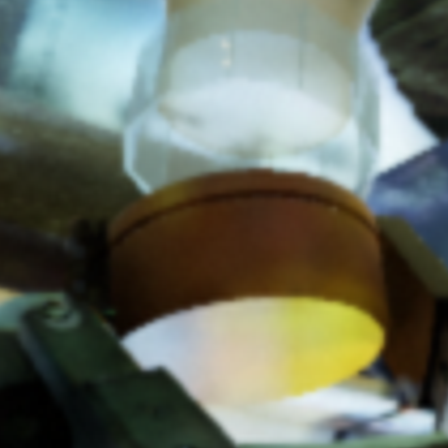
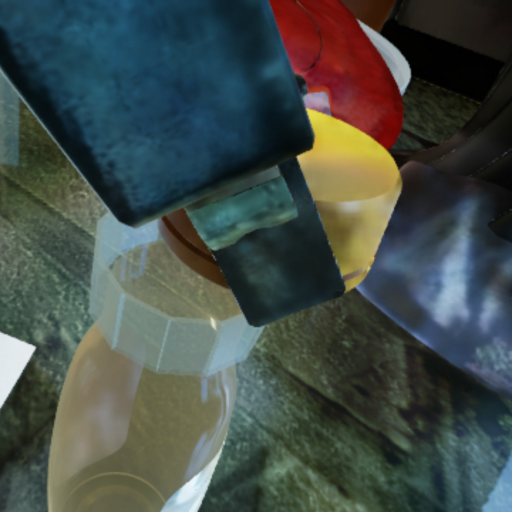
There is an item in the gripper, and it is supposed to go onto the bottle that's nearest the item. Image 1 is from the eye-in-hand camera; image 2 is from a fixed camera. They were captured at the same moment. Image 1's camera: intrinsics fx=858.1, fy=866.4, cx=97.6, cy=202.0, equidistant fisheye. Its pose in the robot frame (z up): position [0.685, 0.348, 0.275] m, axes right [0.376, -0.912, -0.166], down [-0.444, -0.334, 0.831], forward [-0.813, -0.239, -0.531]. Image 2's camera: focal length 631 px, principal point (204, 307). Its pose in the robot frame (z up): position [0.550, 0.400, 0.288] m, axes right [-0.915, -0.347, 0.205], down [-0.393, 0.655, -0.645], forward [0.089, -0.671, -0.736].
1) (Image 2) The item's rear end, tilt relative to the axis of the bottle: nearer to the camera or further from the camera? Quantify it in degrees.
Further, 9 deg

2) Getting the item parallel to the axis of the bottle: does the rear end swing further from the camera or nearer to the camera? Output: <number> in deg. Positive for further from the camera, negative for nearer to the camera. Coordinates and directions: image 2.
-9

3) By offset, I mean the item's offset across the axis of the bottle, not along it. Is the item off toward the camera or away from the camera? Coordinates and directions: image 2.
away from the camera

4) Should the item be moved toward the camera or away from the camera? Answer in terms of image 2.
toward the camera

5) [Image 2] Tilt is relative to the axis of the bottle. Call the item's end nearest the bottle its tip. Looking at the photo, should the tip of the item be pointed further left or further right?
It should be pointed further left.

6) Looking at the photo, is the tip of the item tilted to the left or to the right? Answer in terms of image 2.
To the right.

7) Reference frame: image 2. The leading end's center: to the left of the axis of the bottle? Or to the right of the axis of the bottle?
Right
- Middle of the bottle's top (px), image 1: (250, 165)
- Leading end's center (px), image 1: (238, 246)
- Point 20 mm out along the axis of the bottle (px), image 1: (242, 261)
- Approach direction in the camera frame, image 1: [0.17, -0.83, 0.53]
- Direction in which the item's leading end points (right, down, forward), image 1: [0.00, -0.83, 0.56]
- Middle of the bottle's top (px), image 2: (192, 249)
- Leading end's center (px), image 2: (262, 233)
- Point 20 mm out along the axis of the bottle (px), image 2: (209, 185)
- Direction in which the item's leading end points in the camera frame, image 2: [-0.17, 0.77, 0.62]
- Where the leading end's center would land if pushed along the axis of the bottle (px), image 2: (254, 256)
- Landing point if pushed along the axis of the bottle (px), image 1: (241, 212)
